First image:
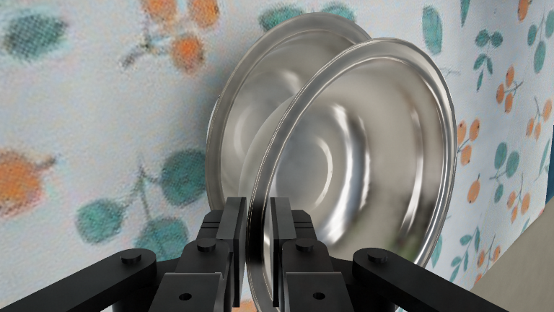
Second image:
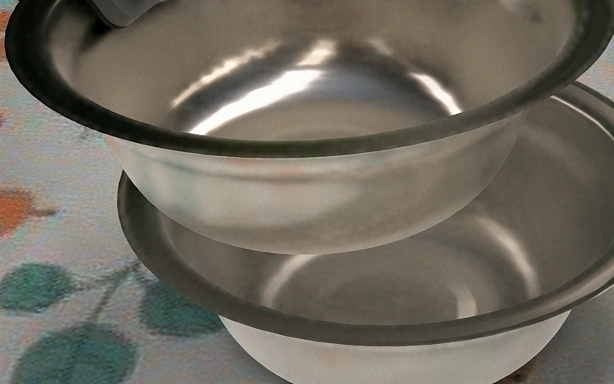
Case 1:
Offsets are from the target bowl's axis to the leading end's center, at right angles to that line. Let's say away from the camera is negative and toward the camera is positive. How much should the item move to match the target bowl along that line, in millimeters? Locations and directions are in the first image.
-8.9 mm

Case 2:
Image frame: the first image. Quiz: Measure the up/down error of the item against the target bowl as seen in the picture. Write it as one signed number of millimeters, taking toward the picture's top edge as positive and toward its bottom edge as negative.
-15.8 mm
